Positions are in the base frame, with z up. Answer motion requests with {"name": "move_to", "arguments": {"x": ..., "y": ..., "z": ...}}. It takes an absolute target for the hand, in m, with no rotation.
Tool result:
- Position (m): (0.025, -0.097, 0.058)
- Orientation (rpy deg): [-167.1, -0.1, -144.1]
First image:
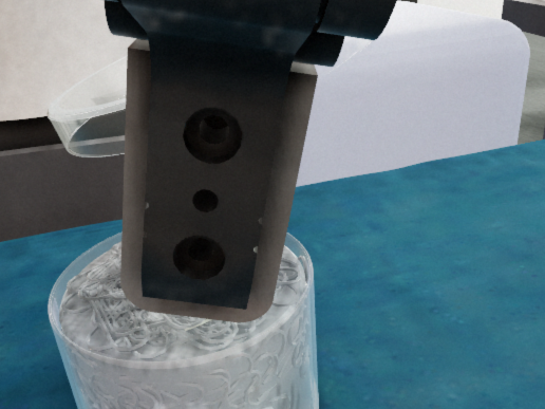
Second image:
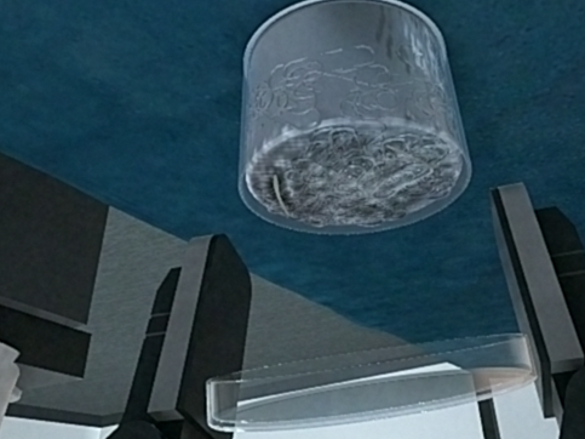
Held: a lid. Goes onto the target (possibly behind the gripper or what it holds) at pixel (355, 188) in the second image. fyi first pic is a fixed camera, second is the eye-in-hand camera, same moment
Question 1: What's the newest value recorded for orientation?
[-167.1, -0.1, -144.1]
